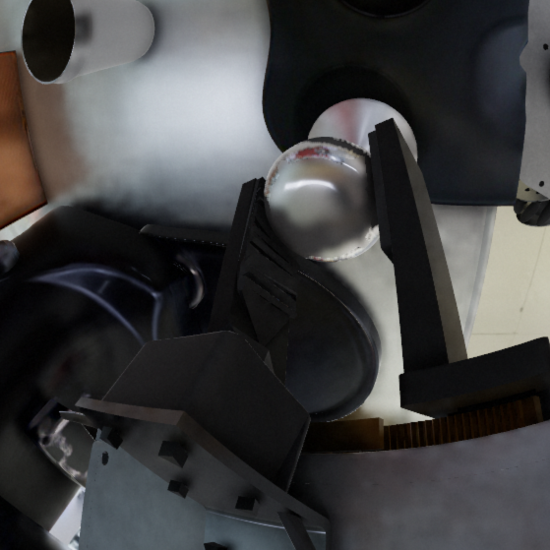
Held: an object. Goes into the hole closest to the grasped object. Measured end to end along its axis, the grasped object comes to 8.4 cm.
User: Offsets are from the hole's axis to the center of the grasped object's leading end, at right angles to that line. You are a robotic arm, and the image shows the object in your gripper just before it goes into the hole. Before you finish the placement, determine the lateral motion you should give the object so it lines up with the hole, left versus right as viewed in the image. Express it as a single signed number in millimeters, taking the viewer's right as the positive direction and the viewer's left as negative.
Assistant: -6 mm

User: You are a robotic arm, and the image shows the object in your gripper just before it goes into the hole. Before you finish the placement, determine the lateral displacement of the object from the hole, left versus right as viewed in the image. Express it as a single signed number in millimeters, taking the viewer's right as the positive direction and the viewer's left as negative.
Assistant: +6 mm

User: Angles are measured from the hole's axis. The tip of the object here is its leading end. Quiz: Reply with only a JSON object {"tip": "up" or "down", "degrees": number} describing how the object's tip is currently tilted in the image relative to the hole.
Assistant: {"tip": "down", "degrees": 2}

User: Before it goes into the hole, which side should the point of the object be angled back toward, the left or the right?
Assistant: It should be angled back toward the left.

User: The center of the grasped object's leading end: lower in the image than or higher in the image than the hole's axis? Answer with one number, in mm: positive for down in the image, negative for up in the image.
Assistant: 13

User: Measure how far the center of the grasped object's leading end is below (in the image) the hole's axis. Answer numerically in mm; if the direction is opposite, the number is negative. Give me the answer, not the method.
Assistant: 13

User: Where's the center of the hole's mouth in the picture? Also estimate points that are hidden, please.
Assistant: [353, 123]

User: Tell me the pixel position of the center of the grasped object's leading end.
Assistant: [361, 153]

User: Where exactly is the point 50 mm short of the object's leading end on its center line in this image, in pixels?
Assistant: [341, 180]

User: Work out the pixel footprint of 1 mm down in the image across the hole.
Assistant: 1.8

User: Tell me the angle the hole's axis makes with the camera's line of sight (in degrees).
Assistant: 13°

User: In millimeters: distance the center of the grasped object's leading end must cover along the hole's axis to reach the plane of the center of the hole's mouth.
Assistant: Unclear when looking along the axis: about 0 to 14 mm. A look from the side would help.

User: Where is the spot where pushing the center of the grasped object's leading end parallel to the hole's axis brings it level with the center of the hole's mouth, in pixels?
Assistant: [364, 148]
